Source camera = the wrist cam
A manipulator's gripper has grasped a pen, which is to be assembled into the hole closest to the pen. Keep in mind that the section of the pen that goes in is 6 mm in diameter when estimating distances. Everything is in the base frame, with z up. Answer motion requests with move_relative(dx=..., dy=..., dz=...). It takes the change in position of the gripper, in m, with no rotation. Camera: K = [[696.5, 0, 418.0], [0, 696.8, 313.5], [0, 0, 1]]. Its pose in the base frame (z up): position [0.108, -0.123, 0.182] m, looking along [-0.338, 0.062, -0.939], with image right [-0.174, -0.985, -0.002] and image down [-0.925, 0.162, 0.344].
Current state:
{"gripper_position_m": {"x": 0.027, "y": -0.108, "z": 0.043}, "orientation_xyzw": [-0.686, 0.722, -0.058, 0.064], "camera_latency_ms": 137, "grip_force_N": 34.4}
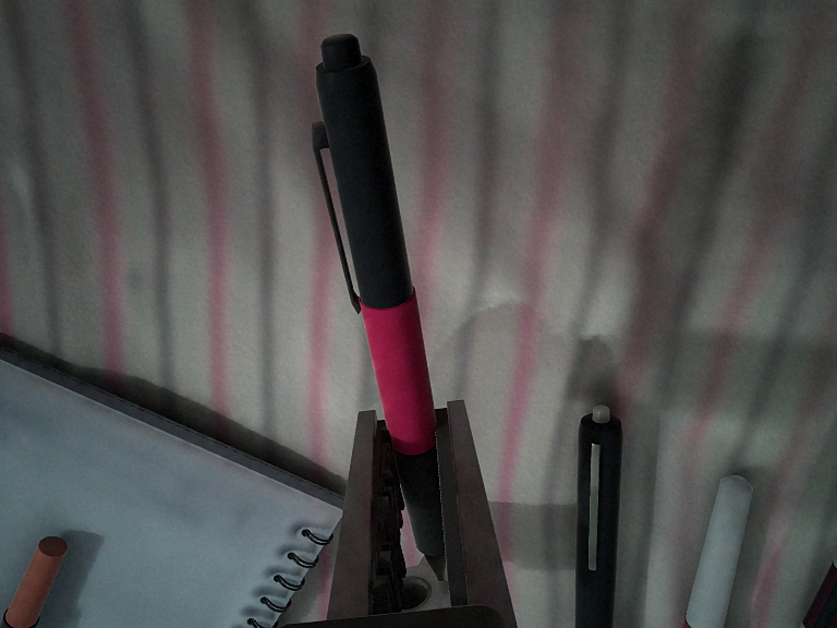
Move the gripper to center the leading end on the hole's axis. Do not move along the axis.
move_relative(dx=0.000, dy=0.009, dz=0.003)
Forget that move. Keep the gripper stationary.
move_relative(dx=0.000, dy=0.000, dz=0.000)
